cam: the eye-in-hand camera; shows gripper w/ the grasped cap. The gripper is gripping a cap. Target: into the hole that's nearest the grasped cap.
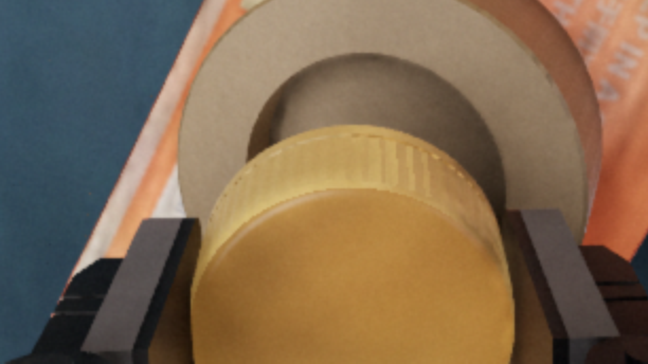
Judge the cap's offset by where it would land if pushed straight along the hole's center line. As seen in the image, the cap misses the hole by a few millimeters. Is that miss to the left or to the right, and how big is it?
To the right, 5.0 mm

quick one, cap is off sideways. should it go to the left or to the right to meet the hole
to the left

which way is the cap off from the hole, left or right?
right

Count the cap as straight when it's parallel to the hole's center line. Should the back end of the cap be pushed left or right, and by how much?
Left, 16°

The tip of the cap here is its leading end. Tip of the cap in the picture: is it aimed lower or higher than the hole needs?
higher

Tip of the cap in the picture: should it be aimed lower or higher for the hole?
lower
